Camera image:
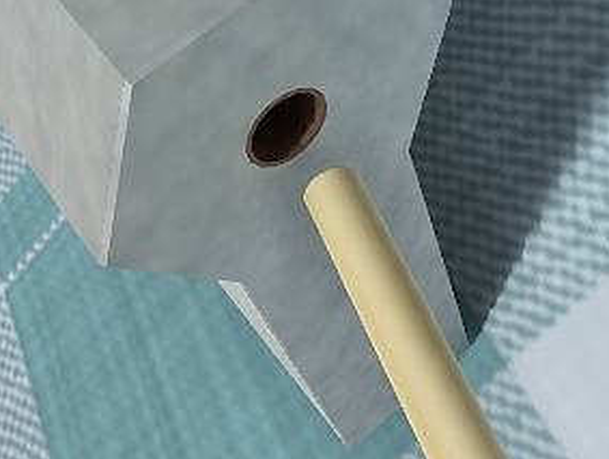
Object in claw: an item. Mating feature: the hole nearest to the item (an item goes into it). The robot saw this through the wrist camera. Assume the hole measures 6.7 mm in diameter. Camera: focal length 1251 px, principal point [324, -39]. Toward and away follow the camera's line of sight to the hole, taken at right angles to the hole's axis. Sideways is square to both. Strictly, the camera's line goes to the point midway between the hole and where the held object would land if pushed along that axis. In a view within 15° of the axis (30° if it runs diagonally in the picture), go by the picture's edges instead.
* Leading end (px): [329, 183]
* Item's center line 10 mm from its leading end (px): [379, 283]
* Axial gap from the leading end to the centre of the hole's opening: 3.0 mm
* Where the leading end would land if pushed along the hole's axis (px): [308, 160]
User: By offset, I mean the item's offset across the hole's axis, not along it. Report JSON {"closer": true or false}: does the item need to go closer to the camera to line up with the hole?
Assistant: {"closer": true}
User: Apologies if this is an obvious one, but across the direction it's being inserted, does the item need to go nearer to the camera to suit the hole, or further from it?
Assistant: nearer
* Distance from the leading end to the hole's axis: 5.5 mm
